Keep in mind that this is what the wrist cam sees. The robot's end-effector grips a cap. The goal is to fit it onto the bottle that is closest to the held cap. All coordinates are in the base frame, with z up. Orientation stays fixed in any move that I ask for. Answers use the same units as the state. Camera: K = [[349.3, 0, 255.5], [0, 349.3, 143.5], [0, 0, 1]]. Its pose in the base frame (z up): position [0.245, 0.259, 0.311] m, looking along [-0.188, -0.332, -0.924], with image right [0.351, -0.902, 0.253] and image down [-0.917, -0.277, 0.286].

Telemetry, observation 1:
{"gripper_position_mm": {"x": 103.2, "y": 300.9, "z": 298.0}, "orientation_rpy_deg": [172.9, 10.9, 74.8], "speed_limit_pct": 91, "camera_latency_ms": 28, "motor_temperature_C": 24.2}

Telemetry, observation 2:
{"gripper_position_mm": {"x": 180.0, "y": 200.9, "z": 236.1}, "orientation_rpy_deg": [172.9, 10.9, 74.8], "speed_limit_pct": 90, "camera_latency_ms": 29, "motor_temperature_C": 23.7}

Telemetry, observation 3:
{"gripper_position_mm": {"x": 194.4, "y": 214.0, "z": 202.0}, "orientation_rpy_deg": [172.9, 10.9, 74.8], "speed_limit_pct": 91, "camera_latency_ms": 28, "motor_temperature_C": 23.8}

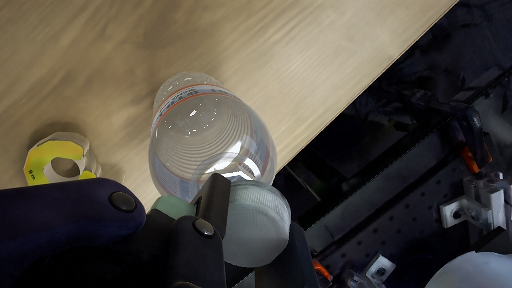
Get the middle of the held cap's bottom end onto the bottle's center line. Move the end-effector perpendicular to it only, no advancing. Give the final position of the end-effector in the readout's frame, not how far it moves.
{"x": 193.0, "y": 218.0, "z": 202.0}
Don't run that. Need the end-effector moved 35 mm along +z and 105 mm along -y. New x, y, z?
{"x": 194.4, "y": 109.0, "z": 237.0}
